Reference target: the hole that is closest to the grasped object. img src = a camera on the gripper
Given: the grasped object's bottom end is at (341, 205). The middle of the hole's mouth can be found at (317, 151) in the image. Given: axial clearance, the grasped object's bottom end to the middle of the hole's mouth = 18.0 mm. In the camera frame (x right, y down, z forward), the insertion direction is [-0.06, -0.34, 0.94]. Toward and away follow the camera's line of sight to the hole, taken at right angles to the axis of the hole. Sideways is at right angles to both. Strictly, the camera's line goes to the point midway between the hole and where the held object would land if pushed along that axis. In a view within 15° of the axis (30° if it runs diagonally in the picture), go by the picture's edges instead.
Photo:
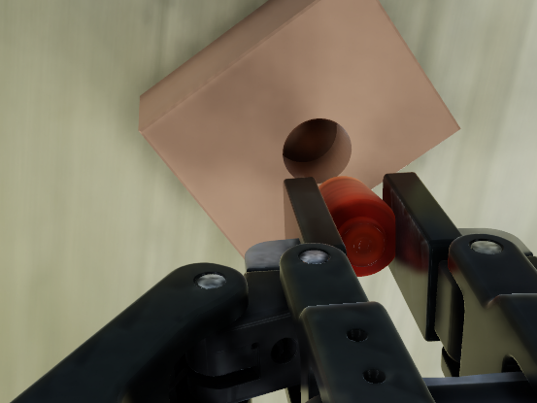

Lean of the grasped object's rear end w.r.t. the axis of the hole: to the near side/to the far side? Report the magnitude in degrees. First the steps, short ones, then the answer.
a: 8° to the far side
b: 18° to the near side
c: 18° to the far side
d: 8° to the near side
If it were straight, the grasped object would be seen about 28° from end-on
It's seen about 20° from end-on
Its rear end leans 28 - 20 = 8° to the near side, so its leading end points to the far side
Answer: d
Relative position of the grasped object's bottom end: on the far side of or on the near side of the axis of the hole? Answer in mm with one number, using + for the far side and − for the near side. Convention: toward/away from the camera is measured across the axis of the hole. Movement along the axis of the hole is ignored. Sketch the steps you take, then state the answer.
Leading end at (341, 205), hole at (317, 151)
Gap along the axis ≈ 18.0 mm
Pushed straight in, it lands at (325, 178)
Its miss has a component of 27.3 px to the far side
Scale that way ≈ 3.33 px/mm
Offset = 27.3 / 3.33 = 8.2 mm
Answer: 8.2
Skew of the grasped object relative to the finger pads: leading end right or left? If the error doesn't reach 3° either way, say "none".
none
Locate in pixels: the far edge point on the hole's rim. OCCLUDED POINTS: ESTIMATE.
(333, 178)
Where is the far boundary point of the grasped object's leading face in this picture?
(357, 230)
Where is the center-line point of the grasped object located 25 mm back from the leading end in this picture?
(360, 240)
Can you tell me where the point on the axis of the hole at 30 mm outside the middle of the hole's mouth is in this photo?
(344, 195)
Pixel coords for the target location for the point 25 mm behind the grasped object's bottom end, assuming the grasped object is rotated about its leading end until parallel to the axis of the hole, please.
(369, 251)
